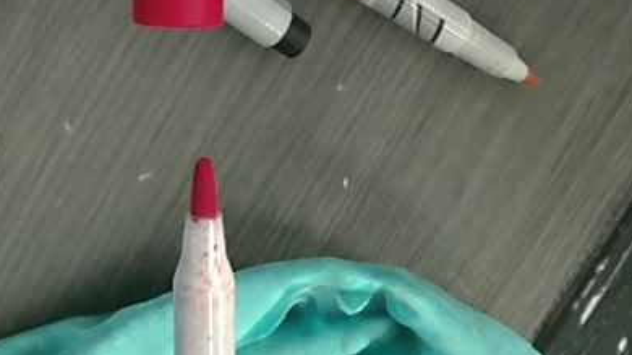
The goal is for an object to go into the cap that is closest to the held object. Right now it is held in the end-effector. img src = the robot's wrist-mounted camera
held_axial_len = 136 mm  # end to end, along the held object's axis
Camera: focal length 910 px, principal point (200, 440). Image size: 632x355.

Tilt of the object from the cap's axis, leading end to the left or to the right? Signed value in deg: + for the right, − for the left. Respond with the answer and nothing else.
-1
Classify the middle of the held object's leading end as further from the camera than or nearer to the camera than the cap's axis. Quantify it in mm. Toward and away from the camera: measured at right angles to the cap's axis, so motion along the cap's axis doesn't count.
Can't tell exactly from this view: somewhere between 9.0 mm nearer and 1.0 mm further. A closer look or another angle would help.
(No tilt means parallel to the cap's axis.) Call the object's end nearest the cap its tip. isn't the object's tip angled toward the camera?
yes
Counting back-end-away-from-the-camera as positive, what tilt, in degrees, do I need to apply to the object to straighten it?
-4 degrees
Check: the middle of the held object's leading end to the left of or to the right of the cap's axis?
Right
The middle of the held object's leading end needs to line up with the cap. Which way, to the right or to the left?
Left
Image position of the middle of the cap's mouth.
(177, 24)
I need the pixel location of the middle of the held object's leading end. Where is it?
(203, 157)
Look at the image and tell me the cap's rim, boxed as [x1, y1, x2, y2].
[139, 21, 216, 27]
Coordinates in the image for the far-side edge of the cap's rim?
(178, 21)
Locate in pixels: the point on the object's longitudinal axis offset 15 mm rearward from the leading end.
(203, 272)
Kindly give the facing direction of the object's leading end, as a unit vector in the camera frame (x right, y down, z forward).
[0.00, -0.84, -0.54]
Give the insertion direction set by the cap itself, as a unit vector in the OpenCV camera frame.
[0.02, -0.88, -0.48]
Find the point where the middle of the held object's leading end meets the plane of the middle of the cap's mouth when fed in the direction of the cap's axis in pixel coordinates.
(205, 27)
